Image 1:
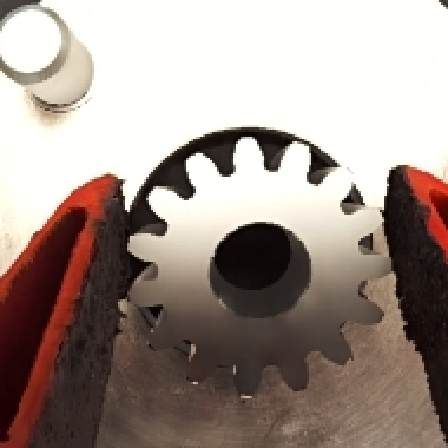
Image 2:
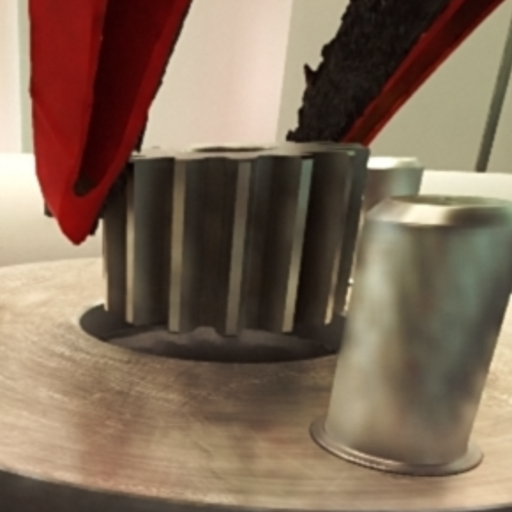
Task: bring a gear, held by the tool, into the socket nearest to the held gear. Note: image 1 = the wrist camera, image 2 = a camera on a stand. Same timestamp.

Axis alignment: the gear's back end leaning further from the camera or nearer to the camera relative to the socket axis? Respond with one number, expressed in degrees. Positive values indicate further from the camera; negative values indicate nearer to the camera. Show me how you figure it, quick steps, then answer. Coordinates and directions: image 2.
If it were straight, the gear would be seen about 77° from end-on
It's seen about 75° from end-on
Its back end leans 77 - 75 = 2° nearer to the camera, so its leading end points further from the camera
Final answer: -2
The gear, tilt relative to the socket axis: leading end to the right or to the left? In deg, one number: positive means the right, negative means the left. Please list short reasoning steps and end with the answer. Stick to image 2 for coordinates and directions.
Leading end at [219, 302]
20 mm back along its center line: [227, 184]
If it were straight, that would be at [231, 183]
The difference has a component of 3.2 px to the left
At about 6.09 px/mm, that's 3.2 / 6.09 = 0.5 mm
Its back end leans asin(0.5 / 20) = 1° that way, so its leading end points to the right
Final answer: 1
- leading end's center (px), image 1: [252, 252]
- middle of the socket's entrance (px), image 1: [249, 250]
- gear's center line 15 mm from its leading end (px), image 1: [256, 262]
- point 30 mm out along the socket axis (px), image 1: [266, 270]
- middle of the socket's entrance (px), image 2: [216, 319]
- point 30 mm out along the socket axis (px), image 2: [233, 139]
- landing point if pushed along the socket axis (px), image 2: [217, 319]
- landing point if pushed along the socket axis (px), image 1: [250, 250]
